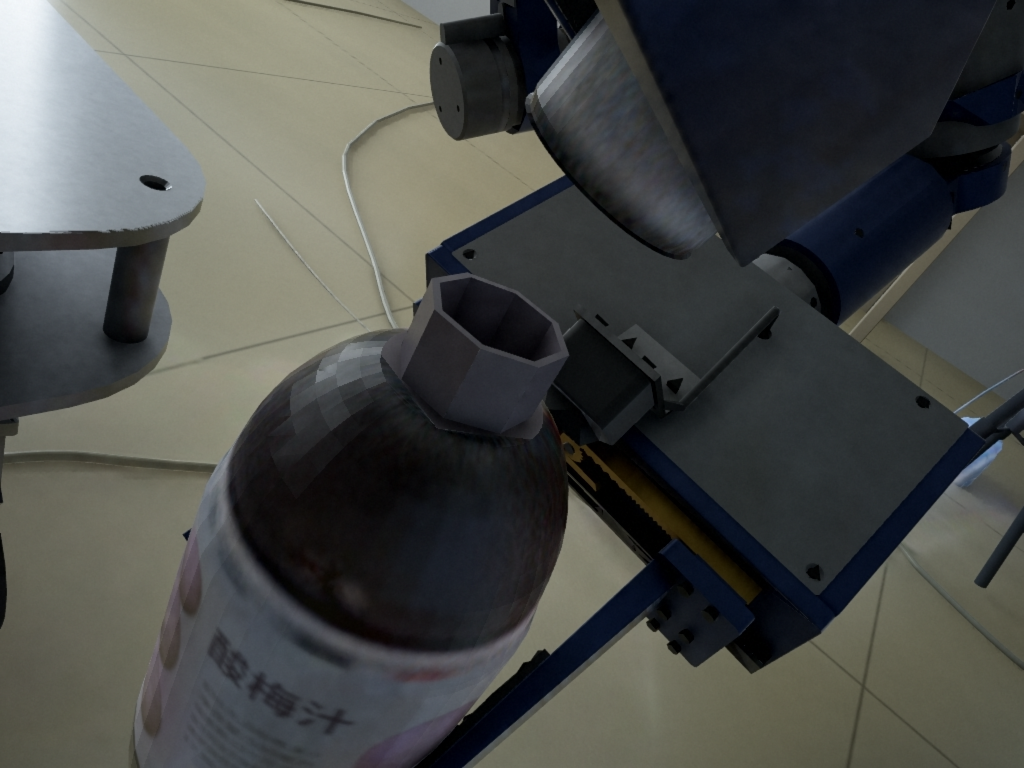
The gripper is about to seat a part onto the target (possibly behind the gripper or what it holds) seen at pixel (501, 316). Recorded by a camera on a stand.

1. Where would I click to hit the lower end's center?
(613, 174)

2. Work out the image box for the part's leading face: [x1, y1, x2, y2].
[525, 92, 691, 259]

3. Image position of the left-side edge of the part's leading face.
(529, 94)

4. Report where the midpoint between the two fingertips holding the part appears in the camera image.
(732, 79)

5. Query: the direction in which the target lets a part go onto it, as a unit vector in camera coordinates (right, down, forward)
[-0.44, 0.74, 0.51]

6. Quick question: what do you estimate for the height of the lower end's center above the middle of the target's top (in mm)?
30.6 mm

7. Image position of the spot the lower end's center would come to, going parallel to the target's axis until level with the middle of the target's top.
(517, 341)

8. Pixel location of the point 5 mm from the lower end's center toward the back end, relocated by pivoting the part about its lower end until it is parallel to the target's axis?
(631, 141)

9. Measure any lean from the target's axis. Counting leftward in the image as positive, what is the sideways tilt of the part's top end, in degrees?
-13.5°

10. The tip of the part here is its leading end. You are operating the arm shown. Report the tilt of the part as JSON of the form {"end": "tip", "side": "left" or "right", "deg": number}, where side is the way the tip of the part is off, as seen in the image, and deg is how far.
{"end": "tip", "side": "left", "deg": 13.5}

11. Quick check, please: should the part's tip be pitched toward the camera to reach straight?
Yes

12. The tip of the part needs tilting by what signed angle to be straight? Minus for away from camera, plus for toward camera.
+3.8°

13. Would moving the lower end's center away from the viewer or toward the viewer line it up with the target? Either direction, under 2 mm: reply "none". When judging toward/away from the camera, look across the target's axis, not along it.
Away

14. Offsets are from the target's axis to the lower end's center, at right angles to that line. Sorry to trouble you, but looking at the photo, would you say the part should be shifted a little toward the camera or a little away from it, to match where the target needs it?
away
